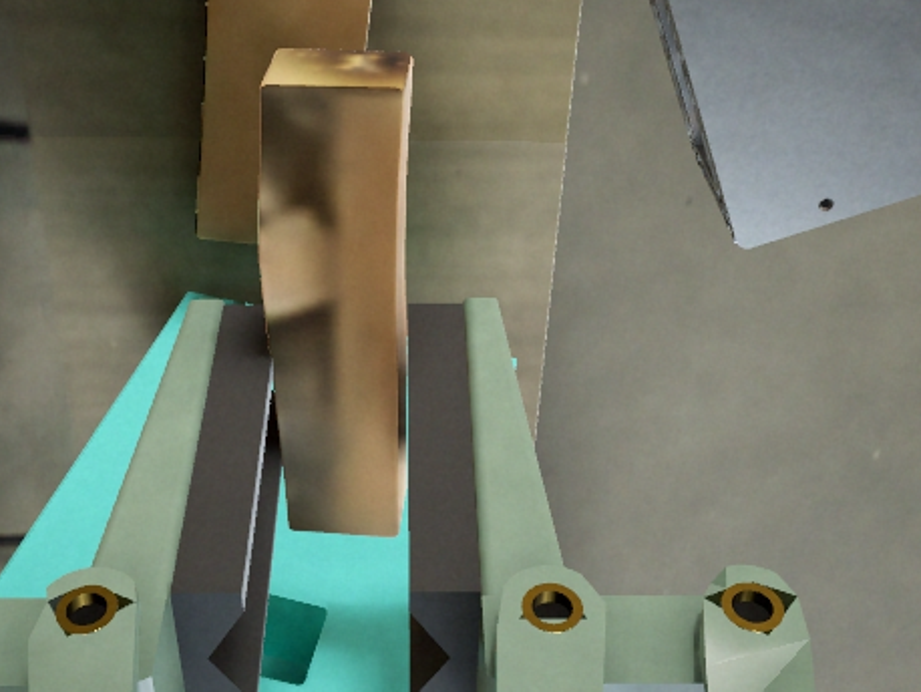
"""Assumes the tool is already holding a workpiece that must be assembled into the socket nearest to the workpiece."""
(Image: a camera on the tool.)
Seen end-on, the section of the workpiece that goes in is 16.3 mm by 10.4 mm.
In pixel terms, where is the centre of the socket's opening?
(248, 629)
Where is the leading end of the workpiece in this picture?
(348, 511)
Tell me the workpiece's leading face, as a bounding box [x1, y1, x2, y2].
[286, 480, 408, 543]
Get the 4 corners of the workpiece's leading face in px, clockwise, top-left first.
(301, 480), (408, 491), (398, 543), (286, 532)
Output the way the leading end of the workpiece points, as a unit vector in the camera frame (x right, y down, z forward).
[0.01, 0.84, 0.54]
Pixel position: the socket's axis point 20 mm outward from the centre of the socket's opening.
(253, 532)
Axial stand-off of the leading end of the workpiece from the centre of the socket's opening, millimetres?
25 mm
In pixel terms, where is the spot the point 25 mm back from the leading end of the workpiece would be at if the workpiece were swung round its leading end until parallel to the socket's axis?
(362, 372)
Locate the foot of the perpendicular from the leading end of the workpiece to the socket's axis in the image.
(254, 506)
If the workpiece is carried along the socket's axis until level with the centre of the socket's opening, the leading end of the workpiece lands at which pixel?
(336, 632)
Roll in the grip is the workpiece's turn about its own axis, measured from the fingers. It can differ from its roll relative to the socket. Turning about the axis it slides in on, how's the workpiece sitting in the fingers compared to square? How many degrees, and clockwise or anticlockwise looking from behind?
8 degrees clockwise
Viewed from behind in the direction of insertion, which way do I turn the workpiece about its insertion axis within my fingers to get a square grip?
Anticlockwise
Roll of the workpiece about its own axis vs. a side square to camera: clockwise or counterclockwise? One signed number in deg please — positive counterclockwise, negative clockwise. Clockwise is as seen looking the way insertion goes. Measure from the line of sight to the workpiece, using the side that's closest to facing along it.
-12
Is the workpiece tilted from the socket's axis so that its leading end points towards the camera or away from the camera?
Away
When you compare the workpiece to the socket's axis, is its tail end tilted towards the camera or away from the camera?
Towards
